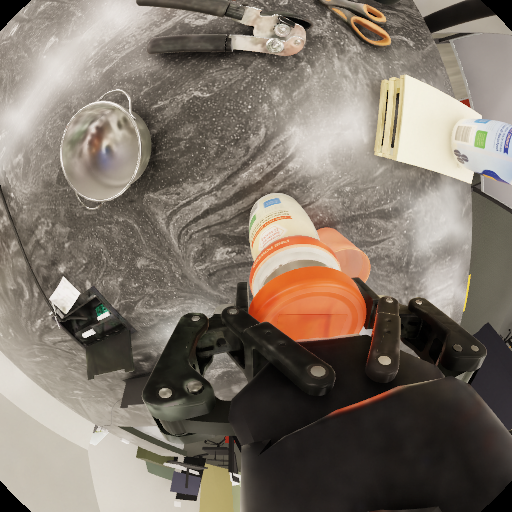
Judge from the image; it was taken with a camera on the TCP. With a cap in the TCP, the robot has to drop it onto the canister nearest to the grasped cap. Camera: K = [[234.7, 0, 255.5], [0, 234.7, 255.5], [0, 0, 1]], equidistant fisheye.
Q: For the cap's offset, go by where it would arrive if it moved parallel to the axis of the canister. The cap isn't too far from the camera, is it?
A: No, it isn't.
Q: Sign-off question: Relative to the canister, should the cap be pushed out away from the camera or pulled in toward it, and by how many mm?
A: Out away from the camera, 8 mm
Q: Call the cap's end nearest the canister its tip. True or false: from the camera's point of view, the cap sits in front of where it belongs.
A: True
